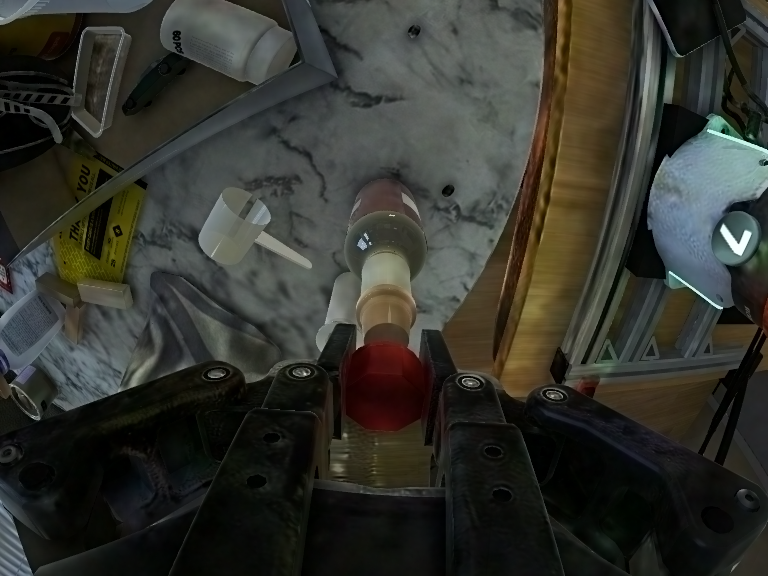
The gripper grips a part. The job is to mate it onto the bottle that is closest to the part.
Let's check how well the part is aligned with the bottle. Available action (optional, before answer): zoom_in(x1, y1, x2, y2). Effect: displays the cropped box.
zoom_in(250, 240, 480, 470)
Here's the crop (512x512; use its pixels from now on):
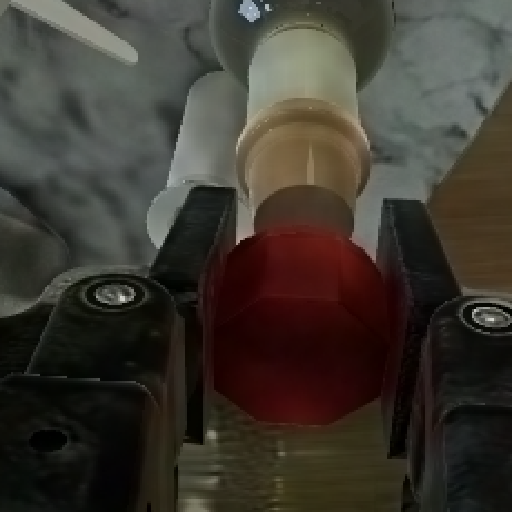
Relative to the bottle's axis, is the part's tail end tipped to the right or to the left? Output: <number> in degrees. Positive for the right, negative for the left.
-2.0
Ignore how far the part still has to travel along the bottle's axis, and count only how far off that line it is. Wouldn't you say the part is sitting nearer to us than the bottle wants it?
Yes
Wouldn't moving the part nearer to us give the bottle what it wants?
No
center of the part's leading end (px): [299, 293]
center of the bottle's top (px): [303, 226]
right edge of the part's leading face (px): [384, 294]
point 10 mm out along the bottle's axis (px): [304, 263]
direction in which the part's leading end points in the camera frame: [0.03, -0.44, 0.90]
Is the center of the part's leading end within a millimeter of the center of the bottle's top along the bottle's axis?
no
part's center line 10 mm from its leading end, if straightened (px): [299, 344]
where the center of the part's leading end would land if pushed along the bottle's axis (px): [298, 185]
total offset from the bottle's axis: 8.7 mm
